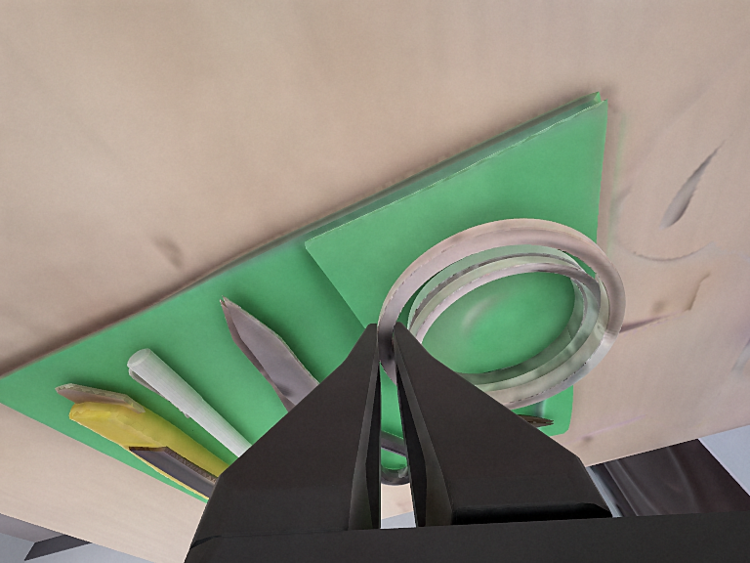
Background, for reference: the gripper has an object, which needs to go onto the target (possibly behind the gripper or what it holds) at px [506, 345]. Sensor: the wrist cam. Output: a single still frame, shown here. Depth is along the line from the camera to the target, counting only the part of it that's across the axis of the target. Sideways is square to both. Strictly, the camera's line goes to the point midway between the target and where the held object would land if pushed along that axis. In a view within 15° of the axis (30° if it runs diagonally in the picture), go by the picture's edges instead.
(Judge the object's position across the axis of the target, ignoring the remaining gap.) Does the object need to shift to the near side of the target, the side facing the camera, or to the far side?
far

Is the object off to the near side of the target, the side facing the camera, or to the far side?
near

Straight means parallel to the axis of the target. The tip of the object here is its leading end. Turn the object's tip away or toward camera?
toward

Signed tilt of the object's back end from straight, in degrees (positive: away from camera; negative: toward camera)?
-3°

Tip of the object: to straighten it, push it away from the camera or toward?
Toward

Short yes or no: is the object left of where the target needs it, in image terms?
Yes

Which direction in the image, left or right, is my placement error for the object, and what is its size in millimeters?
Left, 0.8 mm
